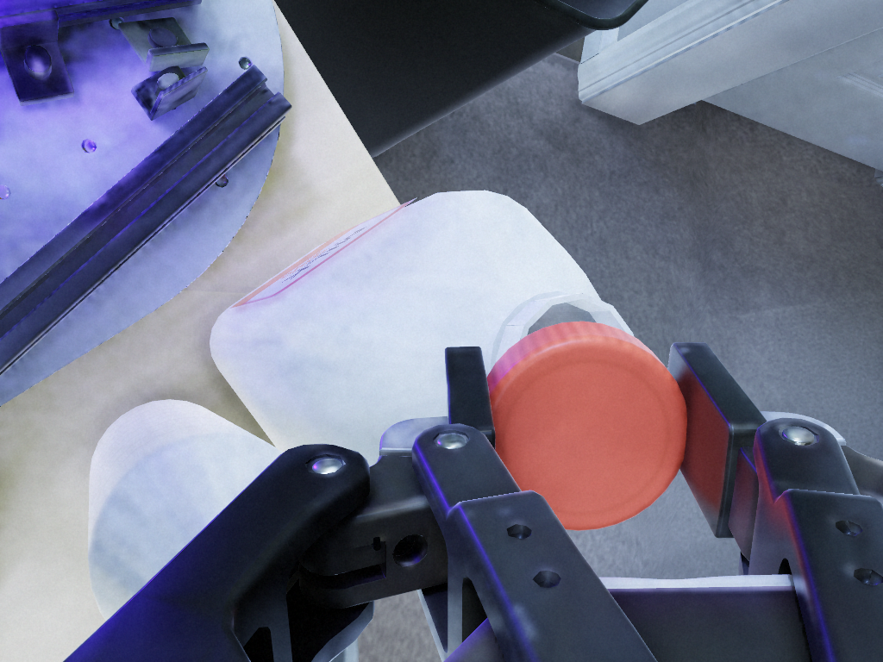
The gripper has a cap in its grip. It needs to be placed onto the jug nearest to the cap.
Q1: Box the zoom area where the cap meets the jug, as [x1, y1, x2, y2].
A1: [330, 210, 720, 600]
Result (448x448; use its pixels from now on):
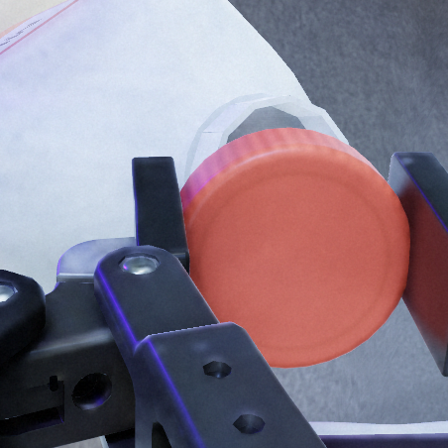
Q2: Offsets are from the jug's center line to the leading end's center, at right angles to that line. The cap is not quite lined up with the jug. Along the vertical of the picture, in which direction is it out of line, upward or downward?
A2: Downward
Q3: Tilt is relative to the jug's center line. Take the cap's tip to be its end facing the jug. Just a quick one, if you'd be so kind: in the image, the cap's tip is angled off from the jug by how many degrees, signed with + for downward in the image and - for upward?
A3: -19°
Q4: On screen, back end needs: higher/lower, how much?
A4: Higher, 19°
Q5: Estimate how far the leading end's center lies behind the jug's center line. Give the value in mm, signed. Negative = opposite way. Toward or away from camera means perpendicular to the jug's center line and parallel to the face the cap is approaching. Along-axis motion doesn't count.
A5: -13.7
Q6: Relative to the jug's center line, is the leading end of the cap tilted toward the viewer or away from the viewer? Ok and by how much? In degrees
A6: away, 21°
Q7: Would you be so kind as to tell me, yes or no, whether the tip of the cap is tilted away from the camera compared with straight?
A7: Yes
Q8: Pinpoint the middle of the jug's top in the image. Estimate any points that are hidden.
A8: (285, 178)
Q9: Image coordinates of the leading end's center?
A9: (280, 234)
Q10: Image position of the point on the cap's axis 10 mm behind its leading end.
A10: (290, 256)
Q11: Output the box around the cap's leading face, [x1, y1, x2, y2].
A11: [168, 126, 392, 335]
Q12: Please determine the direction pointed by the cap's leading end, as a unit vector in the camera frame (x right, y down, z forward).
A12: [-0.01, -0.27, 0.96]
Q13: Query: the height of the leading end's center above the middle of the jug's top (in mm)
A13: 21.4 mm
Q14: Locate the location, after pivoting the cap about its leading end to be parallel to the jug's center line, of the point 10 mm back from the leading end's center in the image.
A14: (312, 238)
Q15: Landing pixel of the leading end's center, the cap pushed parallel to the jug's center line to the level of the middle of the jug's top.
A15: (221, 225)
